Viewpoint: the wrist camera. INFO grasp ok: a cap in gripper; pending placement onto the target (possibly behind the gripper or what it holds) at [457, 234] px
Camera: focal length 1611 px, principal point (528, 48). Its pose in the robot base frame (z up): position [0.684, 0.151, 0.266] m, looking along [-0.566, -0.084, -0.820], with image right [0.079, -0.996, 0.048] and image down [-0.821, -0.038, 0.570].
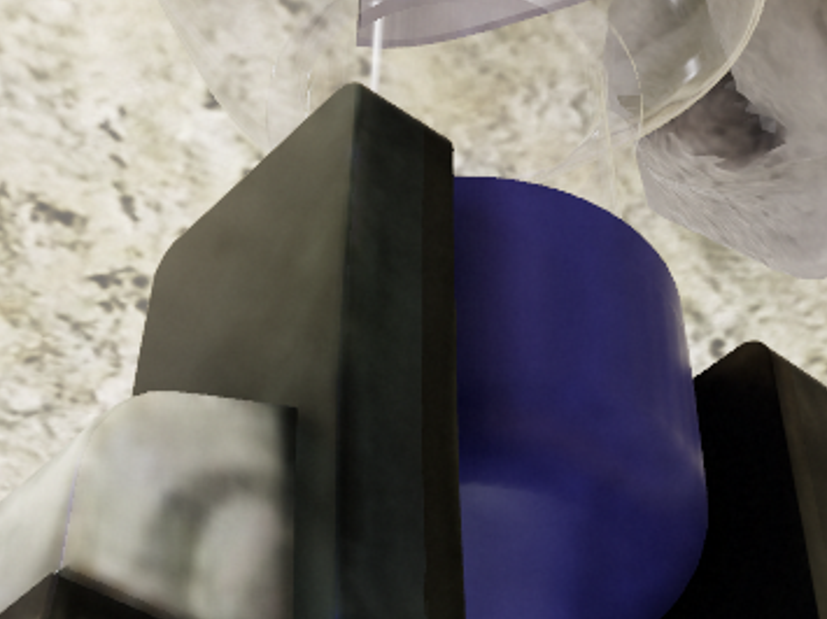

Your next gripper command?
Tilt the cap's tail end 5° to the near side, pivoting on its leading end. Move the cap 1.9 mm to the far side. Then slide it straight on.

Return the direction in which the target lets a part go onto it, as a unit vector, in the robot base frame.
[0.00, 0.00, -1.00]

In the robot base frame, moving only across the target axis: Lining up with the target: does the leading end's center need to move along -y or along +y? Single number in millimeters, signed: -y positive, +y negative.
0.1

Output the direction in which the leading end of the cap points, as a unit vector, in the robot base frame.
[0.08, 0.01, -1.00]

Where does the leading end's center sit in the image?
(459, 332)

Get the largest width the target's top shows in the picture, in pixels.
331 px

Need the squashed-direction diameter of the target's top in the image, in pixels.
249 px

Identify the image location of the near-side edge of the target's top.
(455, 100)

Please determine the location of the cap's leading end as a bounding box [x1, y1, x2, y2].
[235, 171, 681, 468]

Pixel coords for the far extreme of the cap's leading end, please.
(462, 468)

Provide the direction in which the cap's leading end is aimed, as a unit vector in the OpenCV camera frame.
[-0.05, -0.63, 0.77]

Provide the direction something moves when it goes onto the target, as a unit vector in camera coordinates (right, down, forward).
[-0.05, -0.57, 0.82]

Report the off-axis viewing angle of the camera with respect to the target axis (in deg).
41°

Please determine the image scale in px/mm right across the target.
13.0

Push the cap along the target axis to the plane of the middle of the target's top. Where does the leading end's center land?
(457, 215)
